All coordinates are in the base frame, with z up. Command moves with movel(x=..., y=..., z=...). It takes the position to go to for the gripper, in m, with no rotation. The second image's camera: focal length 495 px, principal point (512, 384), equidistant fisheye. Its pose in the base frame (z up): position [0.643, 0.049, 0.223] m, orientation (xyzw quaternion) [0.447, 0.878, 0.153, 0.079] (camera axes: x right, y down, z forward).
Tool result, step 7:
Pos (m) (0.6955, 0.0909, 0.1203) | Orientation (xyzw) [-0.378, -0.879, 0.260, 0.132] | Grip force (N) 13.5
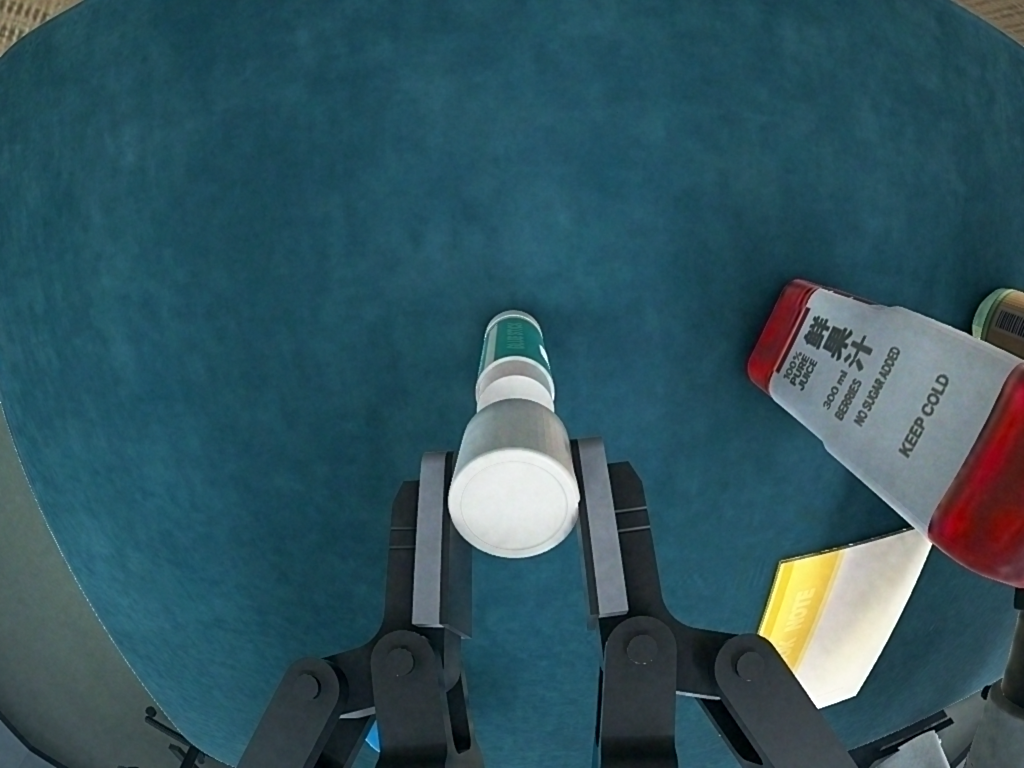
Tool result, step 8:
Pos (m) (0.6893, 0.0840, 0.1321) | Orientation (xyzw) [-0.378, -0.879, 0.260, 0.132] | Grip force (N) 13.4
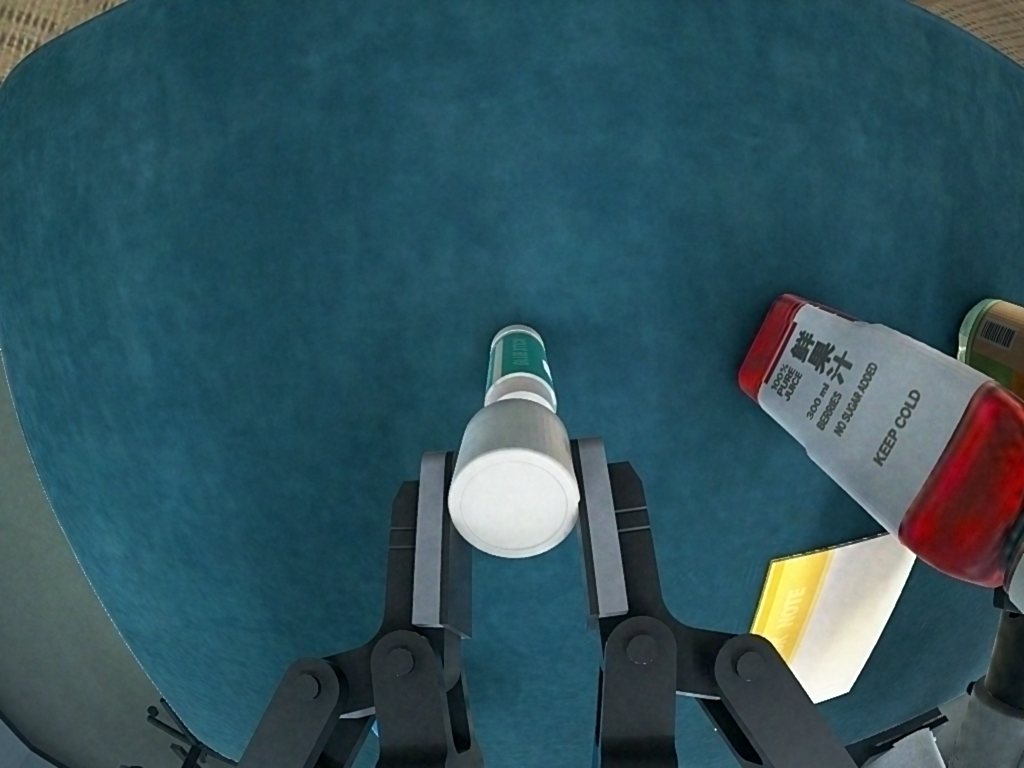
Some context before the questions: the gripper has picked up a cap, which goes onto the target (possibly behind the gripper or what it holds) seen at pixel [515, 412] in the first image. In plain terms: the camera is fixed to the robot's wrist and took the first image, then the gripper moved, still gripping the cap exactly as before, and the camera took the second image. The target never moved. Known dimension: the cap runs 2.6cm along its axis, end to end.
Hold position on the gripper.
movel(x=0.6893, y=0.0840, z=0.1321)
